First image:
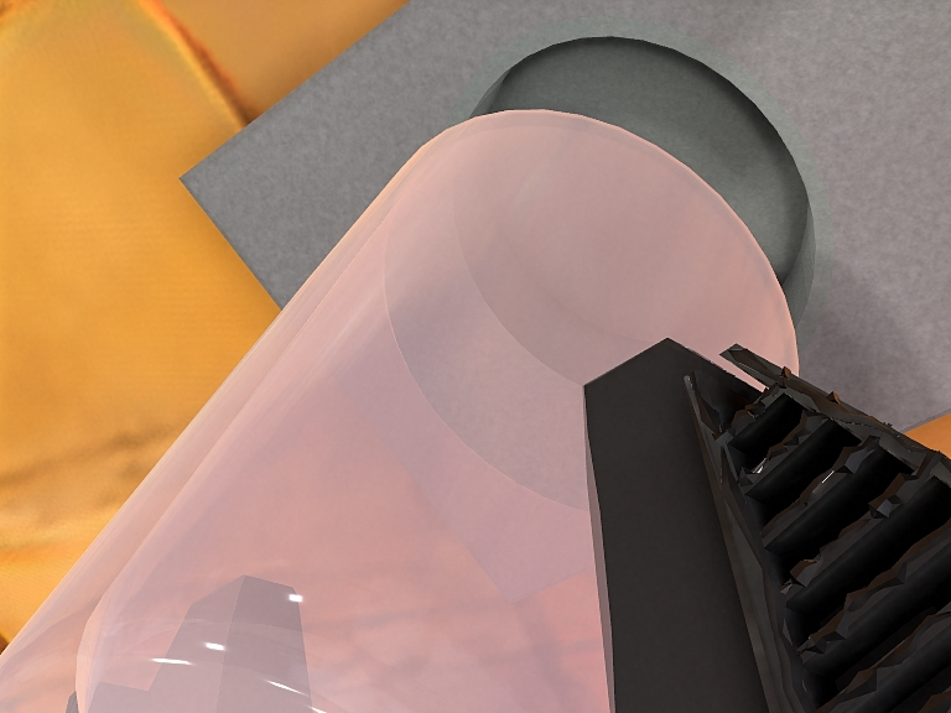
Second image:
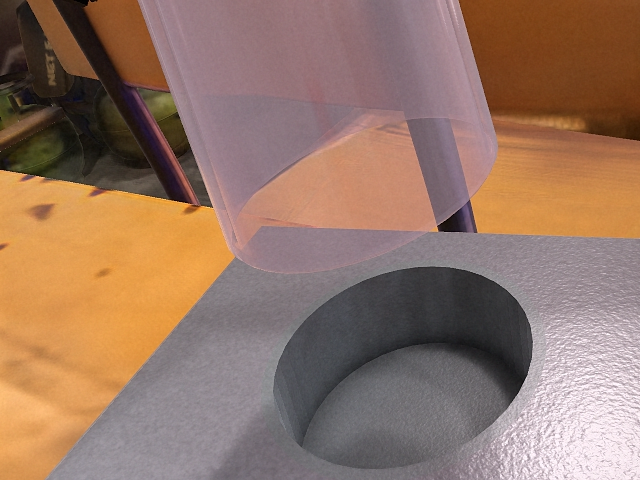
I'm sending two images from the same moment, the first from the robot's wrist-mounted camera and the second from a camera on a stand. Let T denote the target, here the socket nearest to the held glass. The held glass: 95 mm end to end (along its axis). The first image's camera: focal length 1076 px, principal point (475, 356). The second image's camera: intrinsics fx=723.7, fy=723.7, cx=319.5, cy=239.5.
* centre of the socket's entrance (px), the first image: (629, 233)
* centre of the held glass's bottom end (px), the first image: (577, 332)
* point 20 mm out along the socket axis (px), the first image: (616, 276)
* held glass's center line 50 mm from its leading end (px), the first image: (471, 558)
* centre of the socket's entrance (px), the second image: (400, 351)
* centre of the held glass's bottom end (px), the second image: (360, 185)
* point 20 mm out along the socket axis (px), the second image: (386, 282)
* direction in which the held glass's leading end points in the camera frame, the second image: [0.29, 0.84, 0.46]
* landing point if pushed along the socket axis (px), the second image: (394, 344)
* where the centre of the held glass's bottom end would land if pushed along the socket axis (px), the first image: (611, 229)
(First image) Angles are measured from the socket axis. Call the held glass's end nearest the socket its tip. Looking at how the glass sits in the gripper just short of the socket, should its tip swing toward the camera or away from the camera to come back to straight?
Its tip should swing 4° away from the camera.
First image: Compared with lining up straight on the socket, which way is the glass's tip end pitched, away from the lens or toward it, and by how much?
Toward the lens, 4°
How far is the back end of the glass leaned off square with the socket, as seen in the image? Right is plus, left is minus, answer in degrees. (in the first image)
-3°
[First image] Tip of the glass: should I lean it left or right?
Left.
